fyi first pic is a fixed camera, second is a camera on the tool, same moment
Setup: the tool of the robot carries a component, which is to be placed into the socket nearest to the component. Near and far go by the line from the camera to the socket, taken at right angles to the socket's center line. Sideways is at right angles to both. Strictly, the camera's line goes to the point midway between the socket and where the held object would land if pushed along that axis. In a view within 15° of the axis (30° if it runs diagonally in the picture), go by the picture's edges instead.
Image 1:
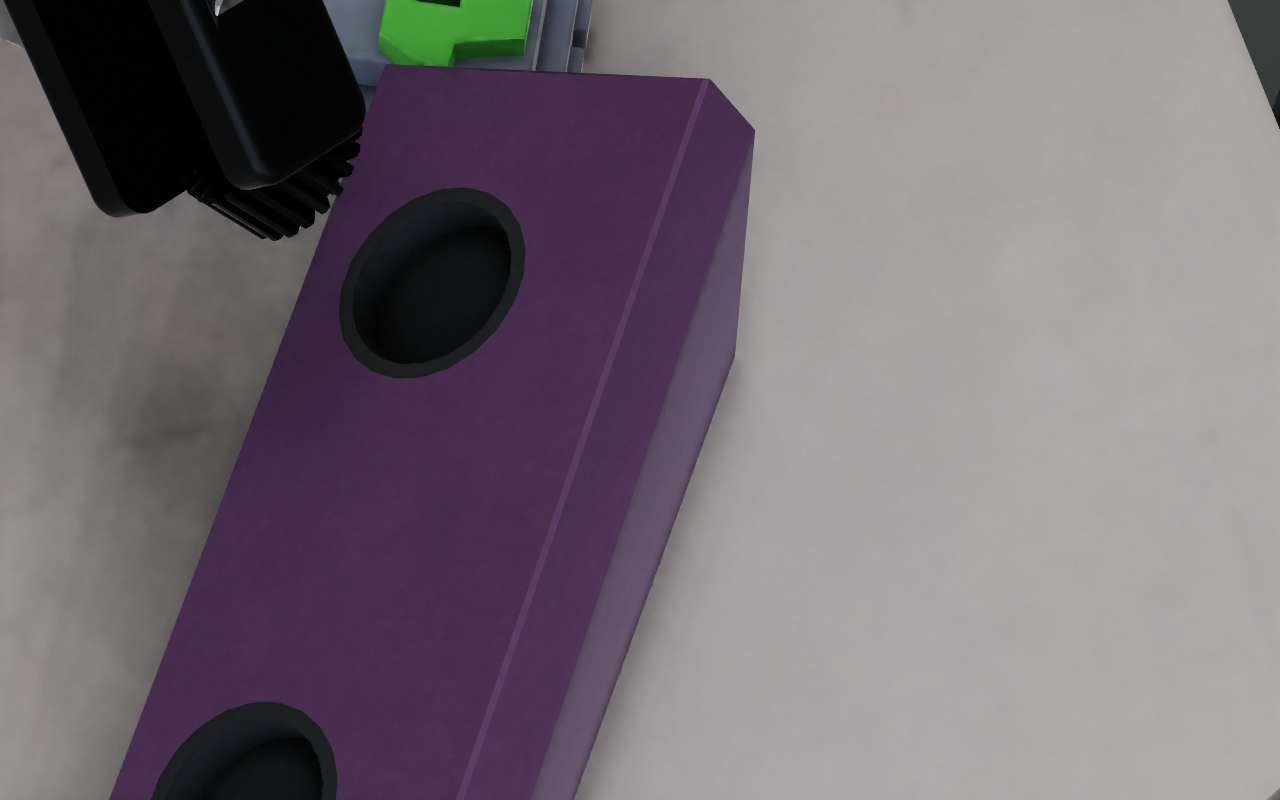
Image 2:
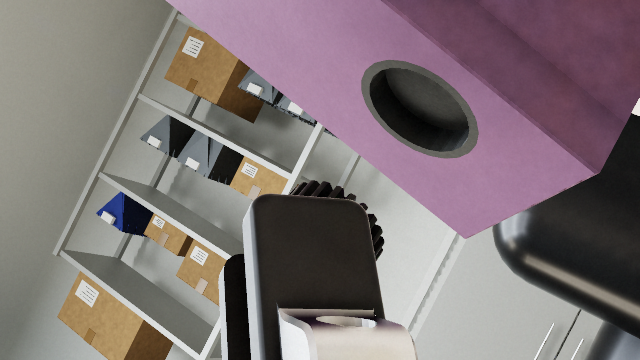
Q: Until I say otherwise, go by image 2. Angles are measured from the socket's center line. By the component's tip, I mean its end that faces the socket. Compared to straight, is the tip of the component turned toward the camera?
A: No
